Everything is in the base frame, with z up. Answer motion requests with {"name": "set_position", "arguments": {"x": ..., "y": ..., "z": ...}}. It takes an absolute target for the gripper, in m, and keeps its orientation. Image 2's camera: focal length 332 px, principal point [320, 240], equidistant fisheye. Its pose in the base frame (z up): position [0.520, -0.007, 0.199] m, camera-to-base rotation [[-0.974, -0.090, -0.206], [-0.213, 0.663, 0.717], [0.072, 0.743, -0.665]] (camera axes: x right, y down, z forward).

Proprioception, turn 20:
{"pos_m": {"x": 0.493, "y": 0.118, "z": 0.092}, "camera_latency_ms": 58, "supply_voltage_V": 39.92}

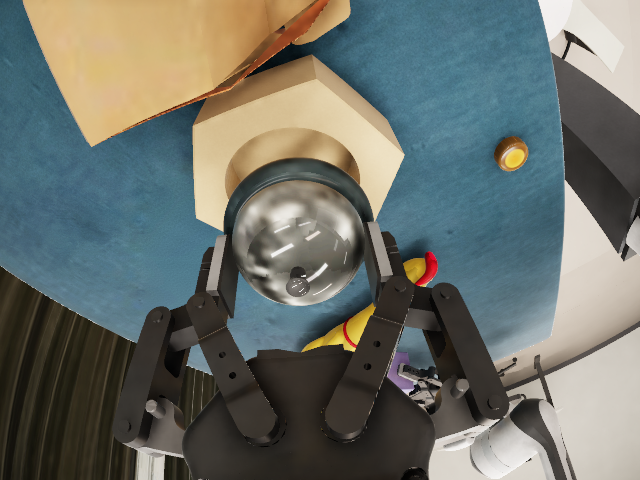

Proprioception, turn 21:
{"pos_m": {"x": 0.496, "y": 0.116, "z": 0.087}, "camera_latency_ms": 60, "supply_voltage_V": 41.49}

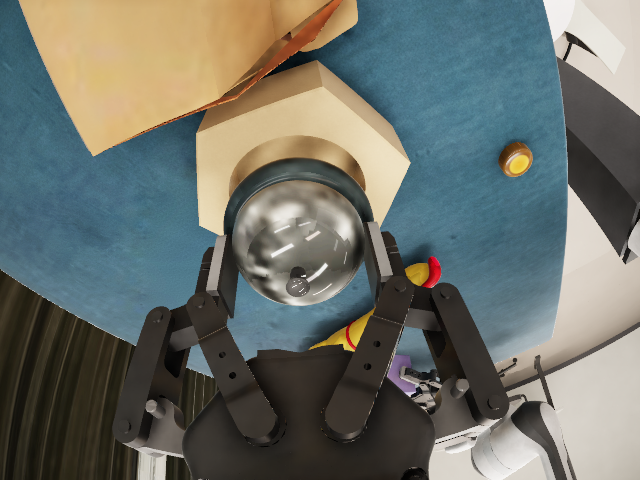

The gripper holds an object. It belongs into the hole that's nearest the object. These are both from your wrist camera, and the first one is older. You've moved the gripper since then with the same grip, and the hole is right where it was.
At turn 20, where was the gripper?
{"x": 0.493, "y": 0.118, "z": 0.092}
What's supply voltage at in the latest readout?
41.49 V
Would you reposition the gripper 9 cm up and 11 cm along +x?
{"name": "set_position", "arguments": {"x": 0.606, "y": 0.116, "z": 0.177}}
